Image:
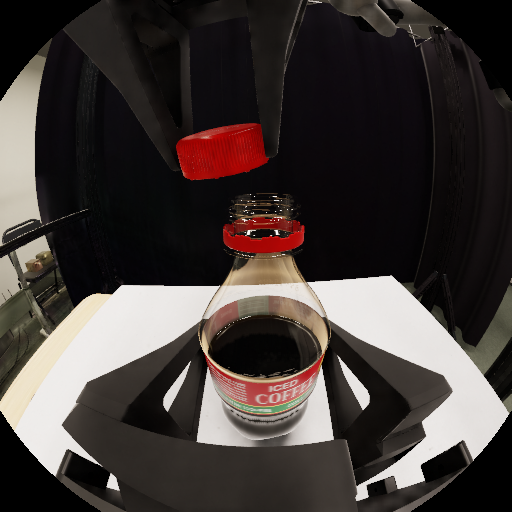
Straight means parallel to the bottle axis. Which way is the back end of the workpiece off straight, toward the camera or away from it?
Toward the camera, by 17.7°.
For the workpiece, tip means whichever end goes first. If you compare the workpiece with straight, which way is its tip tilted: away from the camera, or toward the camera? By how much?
Away from the camera, 17.7 degrees
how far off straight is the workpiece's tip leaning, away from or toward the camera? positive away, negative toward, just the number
+17.7°
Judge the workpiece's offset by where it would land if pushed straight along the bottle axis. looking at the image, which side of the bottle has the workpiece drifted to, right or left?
left
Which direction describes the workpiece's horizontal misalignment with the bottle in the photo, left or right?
Left
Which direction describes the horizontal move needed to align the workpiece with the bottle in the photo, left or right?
Right
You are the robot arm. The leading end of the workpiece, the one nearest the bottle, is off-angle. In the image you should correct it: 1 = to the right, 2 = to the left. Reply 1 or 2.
2
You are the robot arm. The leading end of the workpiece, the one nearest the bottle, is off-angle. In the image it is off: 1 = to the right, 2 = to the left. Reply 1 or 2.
1
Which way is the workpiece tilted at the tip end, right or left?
Right
